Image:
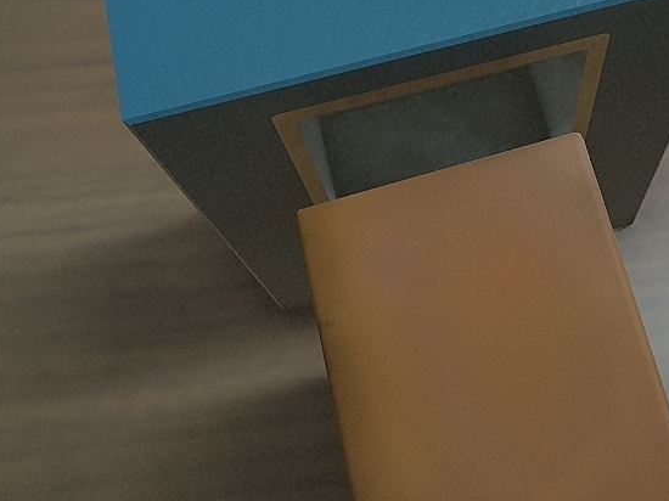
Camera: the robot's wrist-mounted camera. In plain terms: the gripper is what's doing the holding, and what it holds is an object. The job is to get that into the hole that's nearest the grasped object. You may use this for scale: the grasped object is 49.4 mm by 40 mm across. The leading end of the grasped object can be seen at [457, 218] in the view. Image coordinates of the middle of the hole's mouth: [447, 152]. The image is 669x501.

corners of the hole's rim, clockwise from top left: [294, 121], [588, 48], [562, 175], [343, 230]
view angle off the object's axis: 73°
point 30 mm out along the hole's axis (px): [496, 329]
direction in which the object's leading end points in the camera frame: [-0.22, -0.90, 0.38]
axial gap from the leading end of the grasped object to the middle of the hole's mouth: 12.2 mm
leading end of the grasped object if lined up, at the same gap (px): [466, 221]
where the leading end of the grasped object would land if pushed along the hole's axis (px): [438, 148]
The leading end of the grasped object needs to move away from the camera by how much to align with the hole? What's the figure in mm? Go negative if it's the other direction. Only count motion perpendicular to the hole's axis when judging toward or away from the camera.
2.7
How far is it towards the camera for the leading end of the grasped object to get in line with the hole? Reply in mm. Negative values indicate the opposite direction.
-2.7
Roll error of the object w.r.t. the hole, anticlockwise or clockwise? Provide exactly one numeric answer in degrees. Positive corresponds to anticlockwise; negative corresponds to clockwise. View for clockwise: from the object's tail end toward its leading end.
6
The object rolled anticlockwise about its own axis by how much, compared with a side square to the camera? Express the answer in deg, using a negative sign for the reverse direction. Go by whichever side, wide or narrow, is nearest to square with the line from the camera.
3
